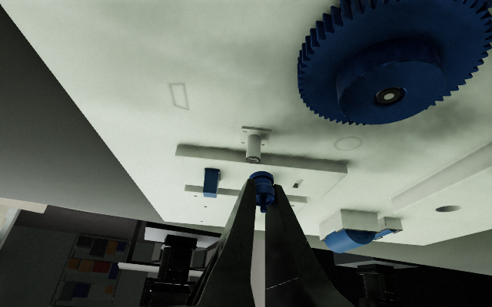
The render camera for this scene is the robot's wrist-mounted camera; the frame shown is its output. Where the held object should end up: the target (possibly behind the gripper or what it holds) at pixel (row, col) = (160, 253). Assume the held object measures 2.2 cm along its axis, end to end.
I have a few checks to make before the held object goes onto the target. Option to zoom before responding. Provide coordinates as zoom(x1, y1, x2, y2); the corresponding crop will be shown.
zoom(210, 120, 320, 230)
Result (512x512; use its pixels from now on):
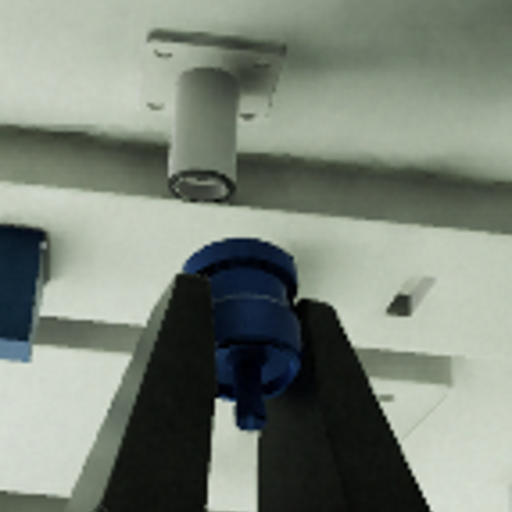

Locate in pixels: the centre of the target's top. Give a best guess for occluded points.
(200, 189)

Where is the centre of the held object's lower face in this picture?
(238, 272)

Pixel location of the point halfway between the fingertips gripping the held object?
(229, 303)

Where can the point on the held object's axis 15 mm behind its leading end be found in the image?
(246, 370)

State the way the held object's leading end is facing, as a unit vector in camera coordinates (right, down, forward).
[-0.02, -0.70, 0.71]

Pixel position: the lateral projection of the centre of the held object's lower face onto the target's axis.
(197, 239)

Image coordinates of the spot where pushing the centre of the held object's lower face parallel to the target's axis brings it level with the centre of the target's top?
(240, 224)

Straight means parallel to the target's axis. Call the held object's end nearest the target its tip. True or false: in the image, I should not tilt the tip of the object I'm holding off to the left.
True

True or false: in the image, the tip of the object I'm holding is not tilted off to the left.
False

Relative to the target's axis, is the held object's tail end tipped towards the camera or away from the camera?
towards

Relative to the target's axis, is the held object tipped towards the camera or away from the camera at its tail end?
towards

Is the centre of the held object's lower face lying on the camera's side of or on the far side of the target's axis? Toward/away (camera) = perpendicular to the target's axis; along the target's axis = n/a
far side

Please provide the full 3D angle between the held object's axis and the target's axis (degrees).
17
